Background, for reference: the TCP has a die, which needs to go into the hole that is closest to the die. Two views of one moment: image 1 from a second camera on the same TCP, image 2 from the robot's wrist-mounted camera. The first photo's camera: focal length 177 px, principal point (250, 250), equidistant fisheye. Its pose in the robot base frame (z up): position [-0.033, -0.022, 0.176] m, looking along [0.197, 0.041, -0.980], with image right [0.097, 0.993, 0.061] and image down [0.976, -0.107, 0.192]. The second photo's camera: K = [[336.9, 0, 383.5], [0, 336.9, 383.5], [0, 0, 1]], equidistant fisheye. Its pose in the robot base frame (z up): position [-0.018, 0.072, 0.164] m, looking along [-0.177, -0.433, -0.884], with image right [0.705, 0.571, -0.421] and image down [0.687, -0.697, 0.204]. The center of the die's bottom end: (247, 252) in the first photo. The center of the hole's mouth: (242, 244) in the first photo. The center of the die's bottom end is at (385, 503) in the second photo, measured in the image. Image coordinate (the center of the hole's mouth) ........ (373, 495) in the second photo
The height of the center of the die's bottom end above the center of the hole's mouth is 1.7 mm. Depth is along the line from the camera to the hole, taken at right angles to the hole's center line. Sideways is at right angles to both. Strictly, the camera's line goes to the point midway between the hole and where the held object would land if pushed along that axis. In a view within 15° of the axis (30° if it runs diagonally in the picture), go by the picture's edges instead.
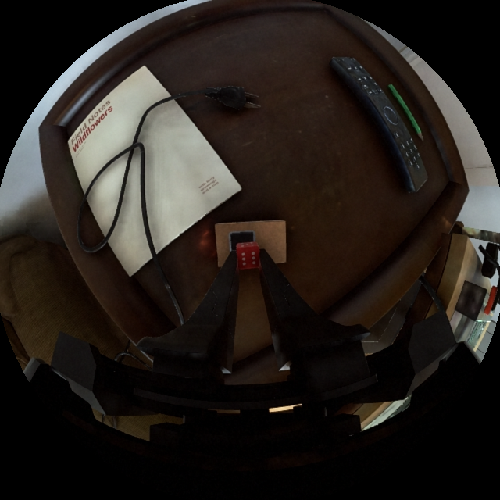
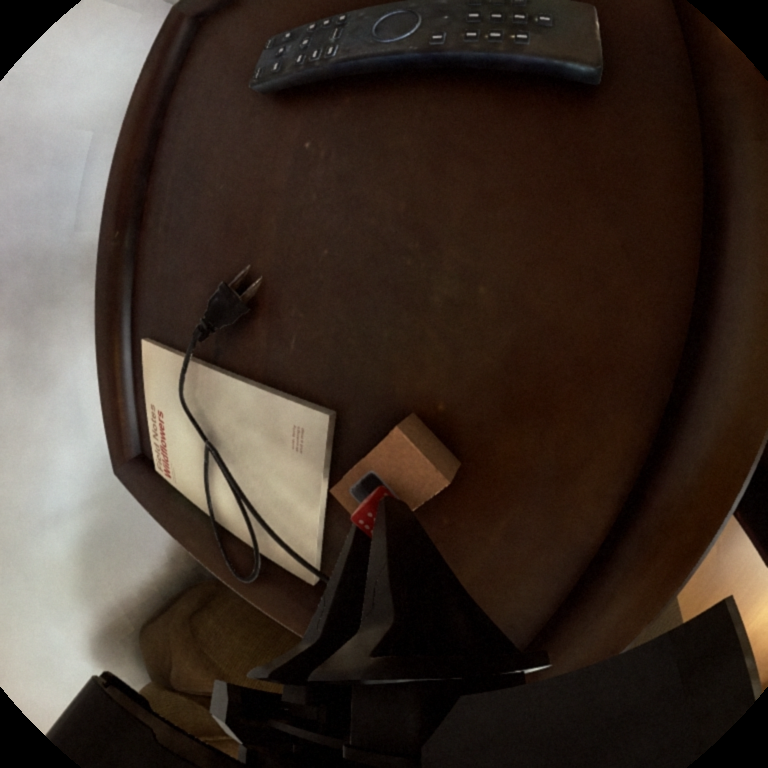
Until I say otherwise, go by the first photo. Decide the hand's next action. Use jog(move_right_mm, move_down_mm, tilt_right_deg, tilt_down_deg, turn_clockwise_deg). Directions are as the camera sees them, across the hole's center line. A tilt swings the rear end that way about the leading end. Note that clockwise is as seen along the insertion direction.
jog(-3.3, -5.0, 0, -5, 2)
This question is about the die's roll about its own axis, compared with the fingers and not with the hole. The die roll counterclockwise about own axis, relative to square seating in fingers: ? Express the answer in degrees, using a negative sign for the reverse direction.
1.7
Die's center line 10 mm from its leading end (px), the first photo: (248, 256)
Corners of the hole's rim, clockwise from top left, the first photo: (229, 233), (254, 231), (255, 255), (231, 257)
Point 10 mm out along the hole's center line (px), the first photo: (242, 247)
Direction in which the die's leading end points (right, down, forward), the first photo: [-0.07, -0.27, 0.96]
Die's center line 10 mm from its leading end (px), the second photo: (375, 517)
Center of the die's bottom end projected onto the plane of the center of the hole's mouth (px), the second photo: (386, 501)
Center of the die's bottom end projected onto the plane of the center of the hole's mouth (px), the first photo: (247, 251)
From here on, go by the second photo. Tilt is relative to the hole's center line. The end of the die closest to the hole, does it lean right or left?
It leans left.
